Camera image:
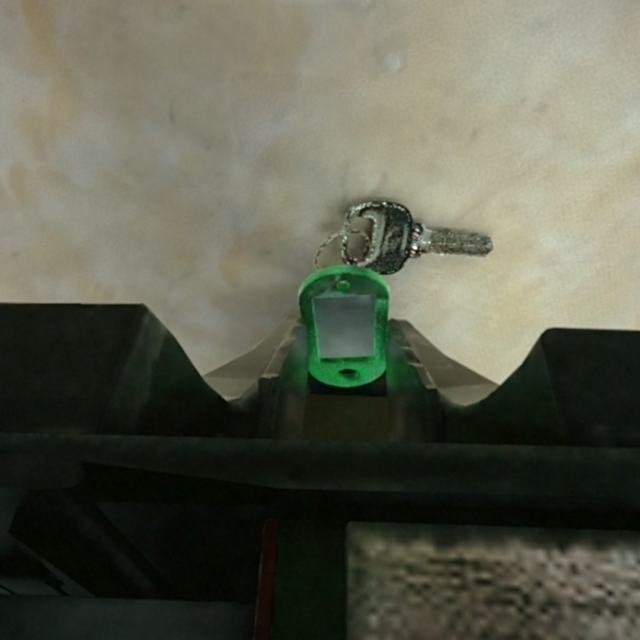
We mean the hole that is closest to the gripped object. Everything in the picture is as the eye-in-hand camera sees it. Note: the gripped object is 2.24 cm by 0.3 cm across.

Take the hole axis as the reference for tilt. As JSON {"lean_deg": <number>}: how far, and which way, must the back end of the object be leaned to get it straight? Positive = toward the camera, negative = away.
{"lean_deg": 4.8}

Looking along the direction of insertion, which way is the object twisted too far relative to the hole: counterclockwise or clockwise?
counterclockwise

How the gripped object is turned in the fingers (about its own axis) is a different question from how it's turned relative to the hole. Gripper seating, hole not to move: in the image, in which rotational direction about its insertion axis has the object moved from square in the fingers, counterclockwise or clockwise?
Counterclockwise
